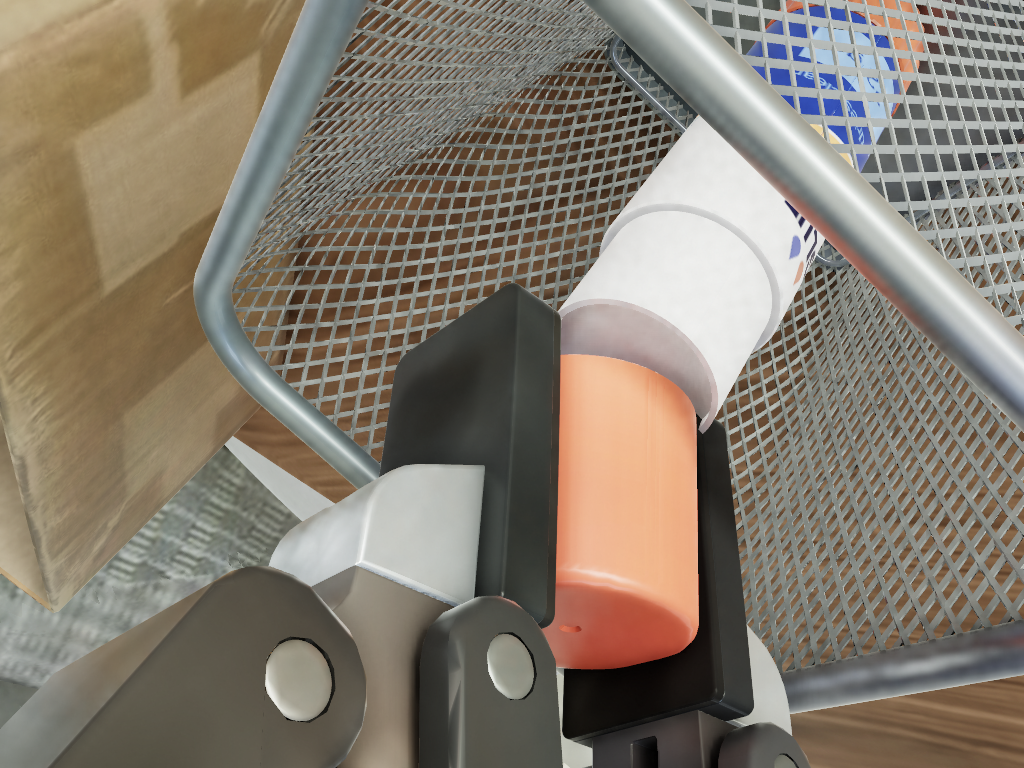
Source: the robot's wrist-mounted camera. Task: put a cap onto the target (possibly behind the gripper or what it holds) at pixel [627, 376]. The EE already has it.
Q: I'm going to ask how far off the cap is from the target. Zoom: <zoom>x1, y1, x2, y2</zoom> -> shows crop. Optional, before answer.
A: <zoom>380, 200, 910, 730</zoom>
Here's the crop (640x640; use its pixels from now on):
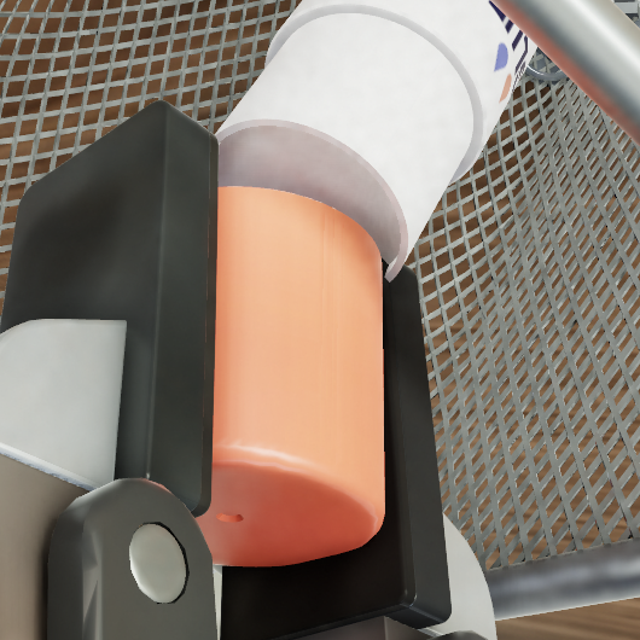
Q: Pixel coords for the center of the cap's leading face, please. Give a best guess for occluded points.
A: (243, 264)
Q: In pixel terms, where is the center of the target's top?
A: (298, 213)
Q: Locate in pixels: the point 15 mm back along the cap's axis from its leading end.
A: (236, 403)
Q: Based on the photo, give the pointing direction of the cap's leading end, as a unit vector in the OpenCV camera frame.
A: [0.09, -0.83, 0.56]
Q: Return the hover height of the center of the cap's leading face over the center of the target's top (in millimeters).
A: 7.6
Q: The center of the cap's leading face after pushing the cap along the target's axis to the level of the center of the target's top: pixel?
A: (276, 216)
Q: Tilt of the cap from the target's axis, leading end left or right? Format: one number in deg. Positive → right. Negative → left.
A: -25.9
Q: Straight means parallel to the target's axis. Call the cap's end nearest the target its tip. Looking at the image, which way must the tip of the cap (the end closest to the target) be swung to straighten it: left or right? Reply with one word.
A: right
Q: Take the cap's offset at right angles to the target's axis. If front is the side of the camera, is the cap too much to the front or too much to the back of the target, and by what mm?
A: Too much to the back, 2.2 mm.
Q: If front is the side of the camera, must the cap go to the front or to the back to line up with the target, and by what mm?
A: To the front, 2.2 mm.
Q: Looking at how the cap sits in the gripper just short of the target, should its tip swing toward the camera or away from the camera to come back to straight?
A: Its tip should swing 2.3° away from the camera.
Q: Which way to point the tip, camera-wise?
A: Away from the camera.
